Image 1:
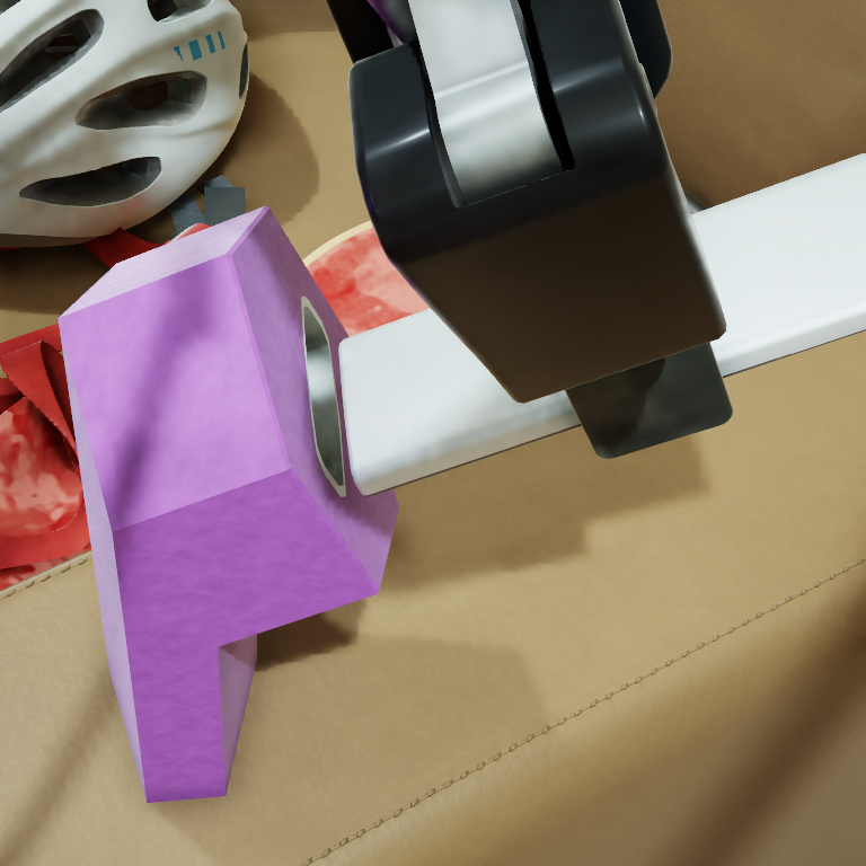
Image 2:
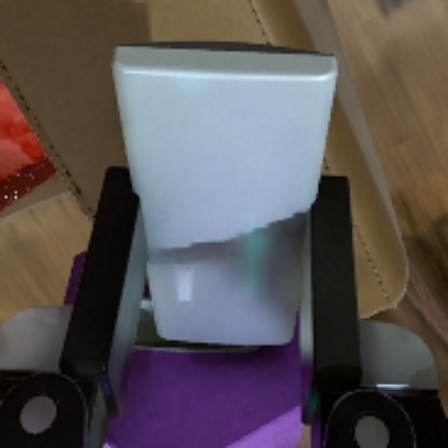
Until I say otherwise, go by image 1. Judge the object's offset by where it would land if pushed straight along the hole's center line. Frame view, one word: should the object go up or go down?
up
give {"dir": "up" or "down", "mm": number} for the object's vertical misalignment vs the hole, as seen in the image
{"dir": "down", "mm": 5.3}
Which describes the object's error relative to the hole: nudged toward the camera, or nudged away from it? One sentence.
It's nudged toward the camera.
